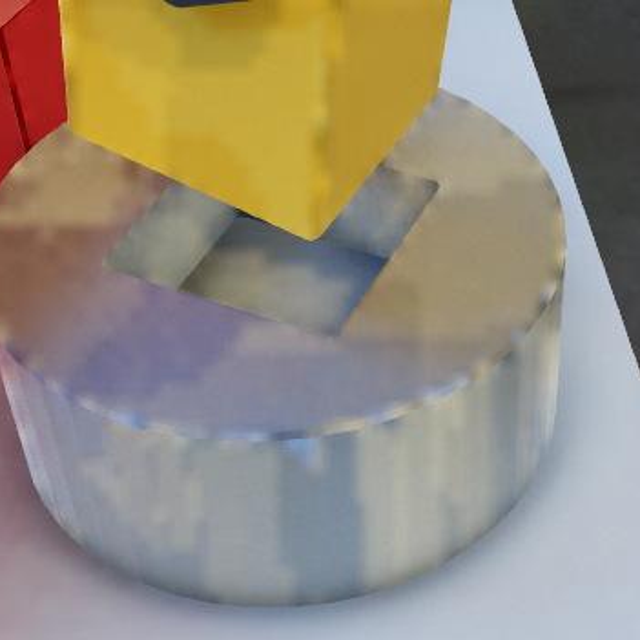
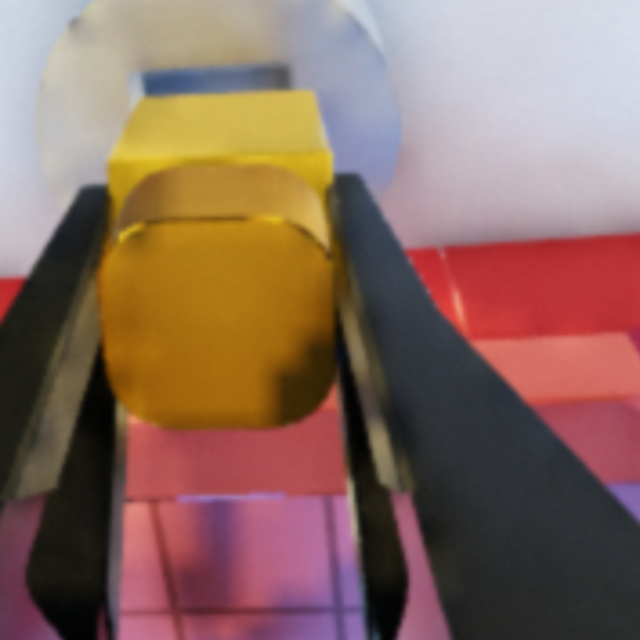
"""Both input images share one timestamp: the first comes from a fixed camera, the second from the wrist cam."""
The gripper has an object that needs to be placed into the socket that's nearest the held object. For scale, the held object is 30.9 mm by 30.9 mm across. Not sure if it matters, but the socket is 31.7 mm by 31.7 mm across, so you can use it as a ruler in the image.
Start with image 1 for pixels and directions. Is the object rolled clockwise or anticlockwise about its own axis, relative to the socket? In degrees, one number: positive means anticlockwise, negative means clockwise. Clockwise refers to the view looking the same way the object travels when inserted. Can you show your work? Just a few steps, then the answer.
Across its leading end, its midline runs from [143, 56] to [381, 163]
Matched to the socket, that would run from [140, 59] to [383, 159]
So it's rolled about 2° clockwise
Answer: -2
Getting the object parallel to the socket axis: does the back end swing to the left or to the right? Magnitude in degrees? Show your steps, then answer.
Leading end at [261, 109]
10 mm back along its center line: [264, 39]
If it were straight, that would be at [253, 34]
The difference has a component of 10.8 px to the right
At about 9.27 px/mm, that's 10.8 / 9.27 = 1.2 mm
Its back end leans asin(1.2 / 10) = 7° that way, so its leading end points to the left
Answer: left, 7°
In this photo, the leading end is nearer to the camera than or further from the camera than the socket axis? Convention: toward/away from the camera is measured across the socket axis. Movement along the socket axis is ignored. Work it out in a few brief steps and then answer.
Image 1: leading end at [261, 109], socket at [276, 222]
Image 2: leading end at [229, 177], socket at [214, 141]
Let g be the gap along the axis, d the offset away from image 1's camera, and s the offset to the right in image 1
s ≈ -0.3 mm
In image 1 it looks 12.9 mm out along the axis: 0.77 g + 0.64 d = 12.9
In image 2 it looks 3.4 mm across the axis (right is positive): -0.72 d - 0.69 s = 3.4
Solving: g = 20.4 mm, d = -4.4 mm
Answer: nearer
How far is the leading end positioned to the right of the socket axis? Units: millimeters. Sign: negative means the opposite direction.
-0.3
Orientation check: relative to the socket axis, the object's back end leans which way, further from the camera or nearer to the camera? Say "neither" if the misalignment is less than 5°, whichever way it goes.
nearer
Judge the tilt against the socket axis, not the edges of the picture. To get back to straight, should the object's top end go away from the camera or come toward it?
Away
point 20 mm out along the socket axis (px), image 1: [262, 89]
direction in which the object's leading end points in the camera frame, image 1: [-0.19, 0.62, 0.76]
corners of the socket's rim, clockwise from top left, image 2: [125, 72], [289, 60], [299, 205], [146, 214]
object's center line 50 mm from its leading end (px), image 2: [219, 299]
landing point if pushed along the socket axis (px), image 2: [233, 130]
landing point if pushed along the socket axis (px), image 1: [276, 245]
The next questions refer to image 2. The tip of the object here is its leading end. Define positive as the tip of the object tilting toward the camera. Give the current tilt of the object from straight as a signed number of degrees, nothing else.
-9
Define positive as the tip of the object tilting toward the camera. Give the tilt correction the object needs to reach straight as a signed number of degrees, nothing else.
9
